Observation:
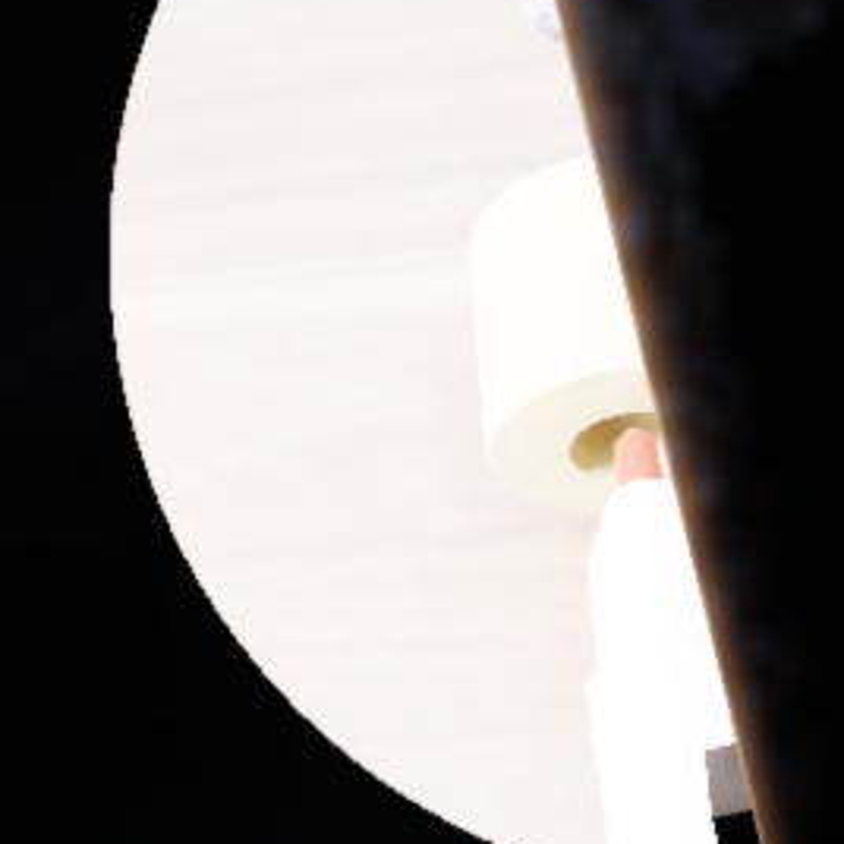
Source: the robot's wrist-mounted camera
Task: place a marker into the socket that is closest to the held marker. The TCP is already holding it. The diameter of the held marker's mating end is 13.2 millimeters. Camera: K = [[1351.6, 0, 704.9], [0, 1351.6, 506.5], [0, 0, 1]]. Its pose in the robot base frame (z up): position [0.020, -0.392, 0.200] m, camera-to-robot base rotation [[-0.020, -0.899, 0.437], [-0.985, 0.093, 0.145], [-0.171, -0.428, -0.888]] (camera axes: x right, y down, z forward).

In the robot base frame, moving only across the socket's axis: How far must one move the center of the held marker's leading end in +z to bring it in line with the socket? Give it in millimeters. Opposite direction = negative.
-9.5
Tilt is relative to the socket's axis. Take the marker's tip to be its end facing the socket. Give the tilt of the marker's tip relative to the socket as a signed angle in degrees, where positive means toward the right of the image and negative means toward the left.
-2°
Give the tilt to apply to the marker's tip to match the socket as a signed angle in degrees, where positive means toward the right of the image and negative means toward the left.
+2°
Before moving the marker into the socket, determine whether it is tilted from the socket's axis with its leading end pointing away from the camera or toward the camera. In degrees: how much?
away, 1°
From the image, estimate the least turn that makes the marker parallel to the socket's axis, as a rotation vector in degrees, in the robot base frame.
[0, -1, -2]
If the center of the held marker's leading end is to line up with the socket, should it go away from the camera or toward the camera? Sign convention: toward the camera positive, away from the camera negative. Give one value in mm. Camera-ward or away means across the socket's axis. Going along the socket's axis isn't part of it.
-9.6
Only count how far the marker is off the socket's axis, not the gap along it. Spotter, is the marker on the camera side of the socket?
Yes
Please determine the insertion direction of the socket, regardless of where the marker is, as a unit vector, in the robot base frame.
[0.99, 0.12, 0.00]
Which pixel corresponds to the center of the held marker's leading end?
(632, 427)
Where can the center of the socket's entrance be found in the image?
(634, 446)
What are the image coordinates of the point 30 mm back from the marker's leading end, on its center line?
(680, 702)
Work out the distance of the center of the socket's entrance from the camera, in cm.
14.8 cm
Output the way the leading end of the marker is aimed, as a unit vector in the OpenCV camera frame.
[-0.17, -0.86, 0.47]
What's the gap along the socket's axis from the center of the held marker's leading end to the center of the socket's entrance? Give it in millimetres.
3.3 mm
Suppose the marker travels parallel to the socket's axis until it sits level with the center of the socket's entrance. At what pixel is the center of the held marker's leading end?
(628, 400)
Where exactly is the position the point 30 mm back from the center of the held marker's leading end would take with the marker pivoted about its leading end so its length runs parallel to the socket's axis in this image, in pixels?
(670, 707)
